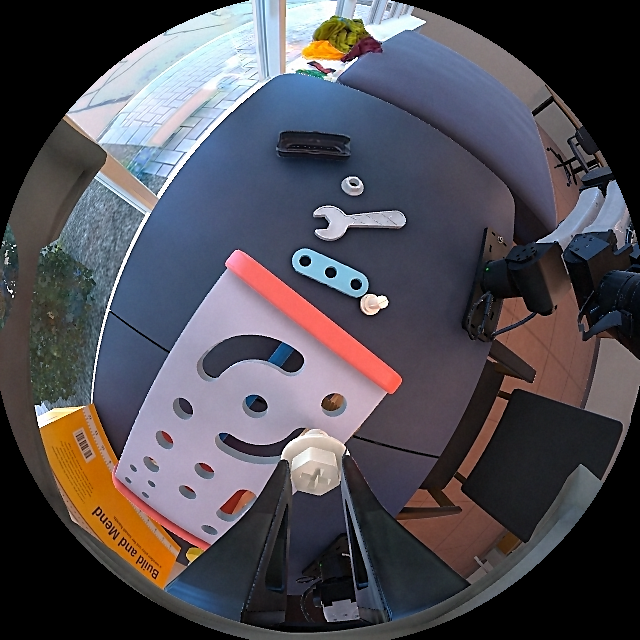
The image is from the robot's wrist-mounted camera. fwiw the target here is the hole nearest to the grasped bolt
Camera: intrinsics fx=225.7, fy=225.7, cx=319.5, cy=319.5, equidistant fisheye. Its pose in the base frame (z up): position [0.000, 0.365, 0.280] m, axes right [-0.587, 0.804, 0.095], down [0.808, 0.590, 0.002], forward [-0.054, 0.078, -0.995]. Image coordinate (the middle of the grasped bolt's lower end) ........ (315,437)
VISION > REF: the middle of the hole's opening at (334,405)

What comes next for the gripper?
Tilt the grasped bolt's rear end 5.0 degrees right, pivoting on its leading end. Shift the grasped bolt 15.4 mm right and 13.3 mm towards the camera. Then slide it straight in.
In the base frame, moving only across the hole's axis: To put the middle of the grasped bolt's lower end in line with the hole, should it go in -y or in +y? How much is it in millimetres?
-y, 0.2 mm
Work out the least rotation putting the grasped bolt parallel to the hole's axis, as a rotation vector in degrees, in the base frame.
[-4, -3, 0]
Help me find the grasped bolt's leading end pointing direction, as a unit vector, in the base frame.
[-0.06, 0.07, -1.00]
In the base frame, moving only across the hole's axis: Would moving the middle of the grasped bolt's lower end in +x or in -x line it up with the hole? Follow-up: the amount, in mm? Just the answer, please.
-x, 20.4 mm
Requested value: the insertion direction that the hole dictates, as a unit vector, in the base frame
[0.00, 0.00, -1.00]
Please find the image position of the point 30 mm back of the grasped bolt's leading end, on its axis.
(314,468)
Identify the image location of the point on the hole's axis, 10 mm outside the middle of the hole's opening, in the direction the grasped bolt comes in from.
(336,411)
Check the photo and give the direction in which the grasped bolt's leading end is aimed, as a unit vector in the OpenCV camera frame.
[-0.01, -0.01, 1.00]
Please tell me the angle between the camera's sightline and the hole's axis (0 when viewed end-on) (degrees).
23.6 degrees
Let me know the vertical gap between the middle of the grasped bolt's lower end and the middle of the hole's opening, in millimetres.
9.1 mm
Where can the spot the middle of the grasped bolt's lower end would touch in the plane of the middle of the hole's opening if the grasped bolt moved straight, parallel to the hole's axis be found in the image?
(314,430)
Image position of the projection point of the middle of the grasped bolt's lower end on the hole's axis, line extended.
(336,411)
